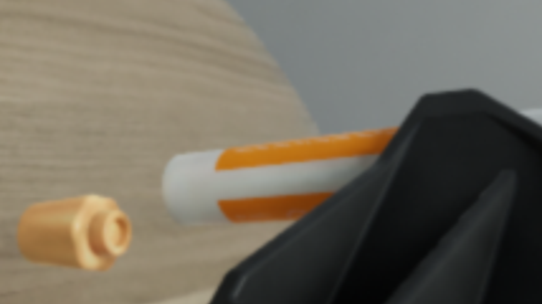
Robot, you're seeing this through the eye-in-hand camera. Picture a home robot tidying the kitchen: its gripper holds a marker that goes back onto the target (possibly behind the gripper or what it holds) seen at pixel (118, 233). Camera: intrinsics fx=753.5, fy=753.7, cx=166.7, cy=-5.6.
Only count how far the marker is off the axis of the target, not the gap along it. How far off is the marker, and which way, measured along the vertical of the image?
10 mm toward the top

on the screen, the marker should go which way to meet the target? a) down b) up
a

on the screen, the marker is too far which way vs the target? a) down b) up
b

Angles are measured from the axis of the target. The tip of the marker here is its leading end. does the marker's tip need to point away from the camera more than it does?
no

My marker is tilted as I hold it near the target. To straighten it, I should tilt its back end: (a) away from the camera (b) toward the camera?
a

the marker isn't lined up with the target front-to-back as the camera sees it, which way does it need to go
forward, toward the camera

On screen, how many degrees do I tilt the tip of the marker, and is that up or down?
2°, up
